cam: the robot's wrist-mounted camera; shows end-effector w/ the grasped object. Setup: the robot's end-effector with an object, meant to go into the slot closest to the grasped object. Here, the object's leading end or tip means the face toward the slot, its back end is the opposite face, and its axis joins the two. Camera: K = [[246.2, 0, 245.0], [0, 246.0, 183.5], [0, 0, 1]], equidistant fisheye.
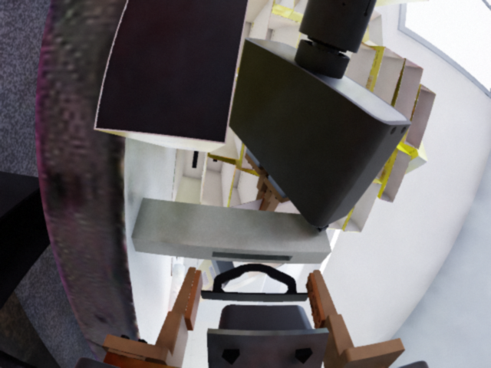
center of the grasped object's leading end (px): (255, 264)
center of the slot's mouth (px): (253, 256)
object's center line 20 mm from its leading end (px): (254, 291)
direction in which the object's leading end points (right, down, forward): [0.03, -0.60, 0.80]
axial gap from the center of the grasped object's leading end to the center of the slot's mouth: 8.7 mm
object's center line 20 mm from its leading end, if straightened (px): (257, 293)
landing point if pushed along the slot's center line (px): (254, 252)
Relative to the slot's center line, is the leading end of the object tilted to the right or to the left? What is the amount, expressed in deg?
right, 4°
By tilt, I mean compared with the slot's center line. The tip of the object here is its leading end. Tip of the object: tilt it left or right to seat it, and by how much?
Left by 4°
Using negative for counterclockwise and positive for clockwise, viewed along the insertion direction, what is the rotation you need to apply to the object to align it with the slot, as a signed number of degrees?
+11°
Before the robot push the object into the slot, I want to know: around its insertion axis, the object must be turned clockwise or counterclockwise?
Clockwise
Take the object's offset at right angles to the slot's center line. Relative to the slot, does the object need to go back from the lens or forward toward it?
Back from the lens, 6.0 mm.
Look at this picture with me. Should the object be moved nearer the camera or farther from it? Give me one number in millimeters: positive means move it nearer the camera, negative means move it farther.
-6.0 mm
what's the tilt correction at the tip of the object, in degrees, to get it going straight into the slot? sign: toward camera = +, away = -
+8°
